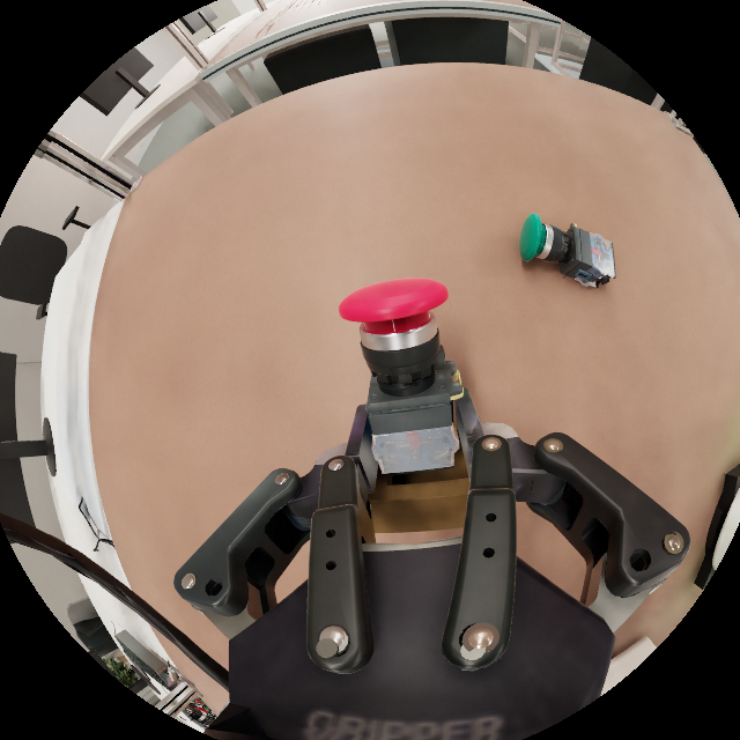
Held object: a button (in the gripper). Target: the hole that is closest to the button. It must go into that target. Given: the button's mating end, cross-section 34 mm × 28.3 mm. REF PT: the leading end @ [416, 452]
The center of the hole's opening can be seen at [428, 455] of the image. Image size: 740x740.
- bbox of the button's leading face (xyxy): [383, 429, 453, 477]
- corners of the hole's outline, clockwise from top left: [390, 436], [462, 428], [473, 477], [386, 485]
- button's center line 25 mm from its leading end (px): [411, 412]
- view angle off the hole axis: 43 deg
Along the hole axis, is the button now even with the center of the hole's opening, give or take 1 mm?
yes
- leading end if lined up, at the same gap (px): [428, 454]
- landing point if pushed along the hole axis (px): [417, 453]
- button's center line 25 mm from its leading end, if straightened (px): [410, 412]
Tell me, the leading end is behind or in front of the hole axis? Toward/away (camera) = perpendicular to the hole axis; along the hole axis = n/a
behind
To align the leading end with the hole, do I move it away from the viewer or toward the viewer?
toward
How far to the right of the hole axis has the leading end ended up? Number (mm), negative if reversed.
-5.3
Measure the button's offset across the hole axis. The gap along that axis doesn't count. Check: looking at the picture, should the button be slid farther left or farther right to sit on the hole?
Farther right
